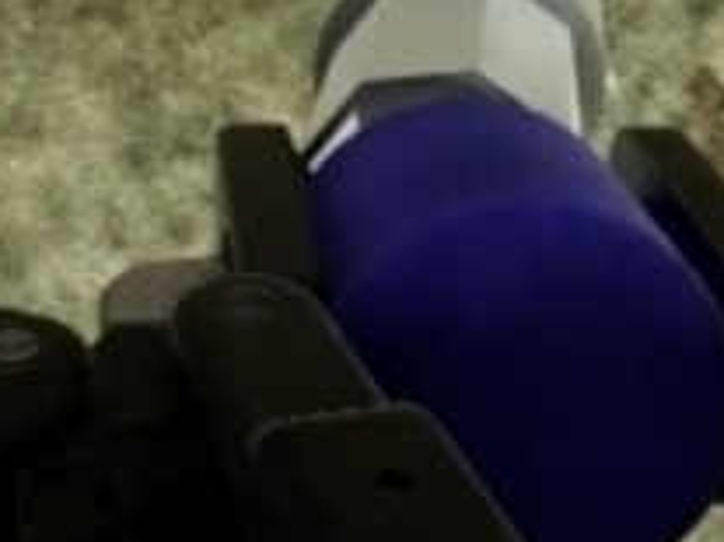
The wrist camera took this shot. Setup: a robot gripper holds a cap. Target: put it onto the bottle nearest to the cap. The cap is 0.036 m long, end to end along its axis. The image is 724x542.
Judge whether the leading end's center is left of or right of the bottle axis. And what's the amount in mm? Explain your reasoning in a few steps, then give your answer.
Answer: Leading end at (456, 269), bottle at (436, 200)
Gap along the axis ≈ 7.4 mm
Pushed straight on, it lands at (460, 235)
Its miss has a component of 28.7 px right
Scale that way ≈ 9.74 px/mm
Offset = 28.7 / 9.74 = 2.9 mm
Answer: Right, 2.9 mm
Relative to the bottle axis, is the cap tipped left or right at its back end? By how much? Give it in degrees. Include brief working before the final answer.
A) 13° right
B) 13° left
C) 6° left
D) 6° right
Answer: Leading end at (456, 269)
30 mm back along its center line: (526, 407)
If it were straight, that would be at (437, 438)
The difference has a component of 83.7 px right
At about 12.35 px/mm, that's 83.7 / 12.35 = 6.8 mm
Its back end leans asin(6.8 / 30) = 13° that way, so its leading end points left
Answer: A
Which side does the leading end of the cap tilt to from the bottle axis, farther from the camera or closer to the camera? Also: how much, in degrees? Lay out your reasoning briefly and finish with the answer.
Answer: Leading end at (456, 269)
30 mm back along its center line: (526, 407)
If it were straight, that would be at (437, 438)
The difference has a component of 38.5 px closer to the camera
At about 10.17 px/mm, that's 38.5 / 10.17 = 3.8 mm
Its back end leans asin(3.8 / 30) = 7° that way, so its leading end points farther from the camera
Answer: Farther, 7°
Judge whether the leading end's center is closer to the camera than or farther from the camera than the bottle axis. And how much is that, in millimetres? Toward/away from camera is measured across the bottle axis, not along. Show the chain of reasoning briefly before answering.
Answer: Leading end at (456, 269), bottle at (436, 200)
Gap along the axis ≈ 7.4 mm
Pushed straight on, it lands at (460, 235)
Its miss has a component of 31.0 px farther from the camera
Scale that way ≈ 8.53 px/mm
Offset = 31.0 / 8.53 = 3.6 mm
Answer: Farther, 3.6 mm
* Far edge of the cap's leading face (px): (440, 431)
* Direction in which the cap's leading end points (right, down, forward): [0.01, -0.25, 0.97]
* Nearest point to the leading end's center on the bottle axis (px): (431, 232)
